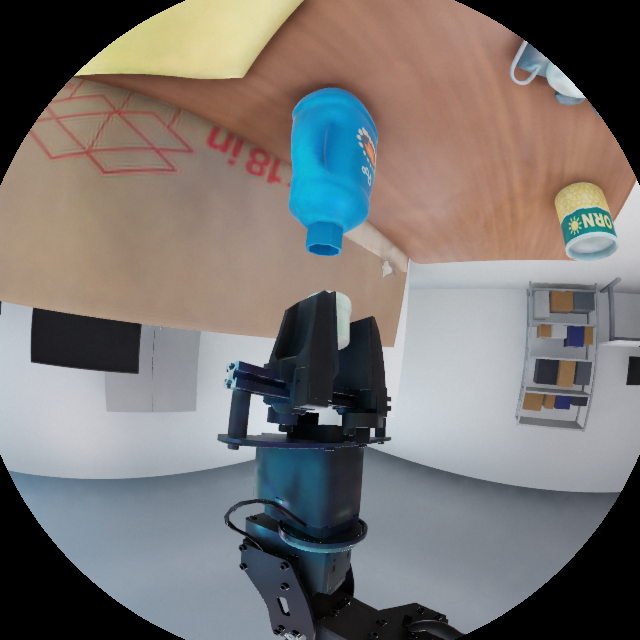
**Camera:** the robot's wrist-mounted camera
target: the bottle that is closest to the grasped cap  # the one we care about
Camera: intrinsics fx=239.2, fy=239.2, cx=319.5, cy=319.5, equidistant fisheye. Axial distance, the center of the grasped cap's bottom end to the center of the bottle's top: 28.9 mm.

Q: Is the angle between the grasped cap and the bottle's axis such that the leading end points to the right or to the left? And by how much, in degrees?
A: left, 7°
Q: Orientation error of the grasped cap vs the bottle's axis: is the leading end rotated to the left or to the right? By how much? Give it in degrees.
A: left, 7°
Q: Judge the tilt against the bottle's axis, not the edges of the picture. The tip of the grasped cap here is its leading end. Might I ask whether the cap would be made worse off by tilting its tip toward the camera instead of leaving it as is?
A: No
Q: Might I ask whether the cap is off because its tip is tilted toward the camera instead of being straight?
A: No
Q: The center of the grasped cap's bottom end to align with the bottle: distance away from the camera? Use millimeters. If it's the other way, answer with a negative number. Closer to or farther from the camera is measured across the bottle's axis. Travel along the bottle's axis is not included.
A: -4.1
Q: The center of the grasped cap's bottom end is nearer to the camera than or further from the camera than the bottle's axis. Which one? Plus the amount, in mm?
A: further, 4.1 mm
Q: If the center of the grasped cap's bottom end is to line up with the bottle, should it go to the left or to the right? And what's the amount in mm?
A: left, 5.1 mm
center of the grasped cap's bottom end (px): [327, 304]
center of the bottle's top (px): [323, 250]
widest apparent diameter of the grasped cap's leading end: 48 px
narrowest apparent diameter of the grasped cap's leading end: 26 px
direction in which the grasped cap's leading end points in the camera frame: [-0.02, -0.87, 0.49]
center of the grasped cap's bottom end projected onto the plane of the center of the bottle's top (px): [332, 253]
